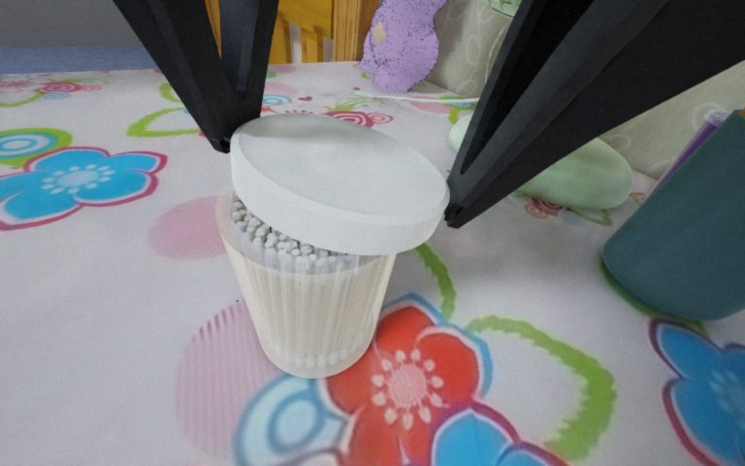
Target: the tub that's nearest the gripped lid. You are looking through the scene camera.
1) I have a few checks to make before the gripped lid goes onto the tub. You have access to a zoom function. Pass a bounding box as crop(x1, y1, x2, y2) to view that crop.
crop(90, 20, 520, 450)
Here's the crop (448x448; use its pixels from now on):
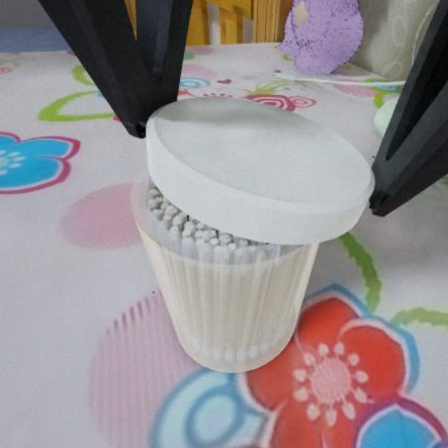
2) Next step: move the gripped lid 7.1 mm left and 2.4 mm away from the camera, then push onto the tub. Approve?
Not yet. Tilt the gripped lid's tail end 8.2° left and 4.6° towards the camera, pivoting on its bottom. Then make that move, and guide it straight on.
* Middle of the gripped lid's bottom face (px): (264, 171)
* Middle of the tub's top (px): (237, 185)
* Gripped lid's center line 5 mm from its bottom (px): (268, 154)
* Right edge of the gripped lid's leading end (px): (358, 189)
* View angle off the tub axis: 53.0°
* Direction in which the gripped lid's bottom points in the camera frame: [-0.27, 0.76, 0.60]
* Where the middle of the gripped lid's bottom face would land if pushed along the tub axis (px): (262, 191)
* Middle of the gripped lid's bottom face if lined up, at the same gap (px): (237, 164)
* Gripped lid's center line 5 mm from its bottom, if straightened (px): (265, 154)
